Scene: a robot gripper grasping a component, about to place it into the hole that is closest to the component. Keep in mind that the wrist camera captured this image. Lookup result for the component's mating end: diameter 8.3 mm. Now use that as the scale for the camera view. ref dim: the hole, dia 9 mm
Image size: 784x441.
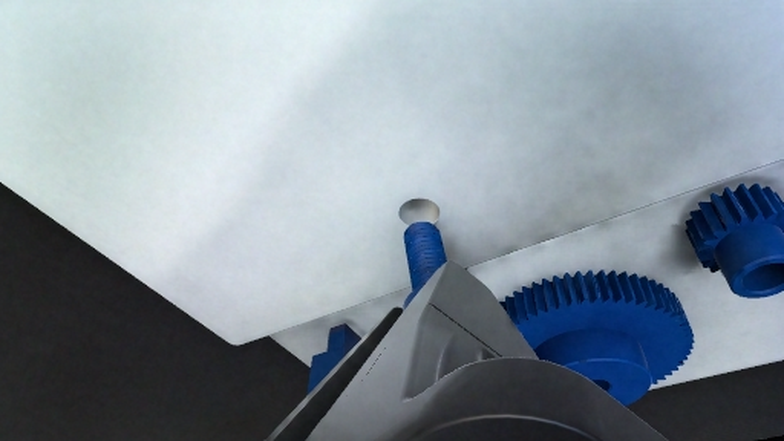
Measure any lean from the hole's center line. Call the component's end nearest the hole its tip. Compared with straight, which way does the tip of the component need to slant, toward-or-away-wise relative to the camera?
Toward the camera

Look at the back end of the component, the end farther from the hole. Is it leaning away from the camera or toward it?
Toward it

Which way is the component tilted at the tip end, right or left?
Left

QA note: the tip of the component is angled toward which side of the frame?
Left

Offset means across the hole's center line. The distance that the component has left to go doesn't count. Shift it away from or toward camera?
Toward

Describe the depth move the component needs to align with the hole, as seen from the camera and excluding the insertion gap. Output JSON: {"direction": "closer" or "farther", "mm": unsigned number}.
{"direction": "closer", "mm": 3.4}
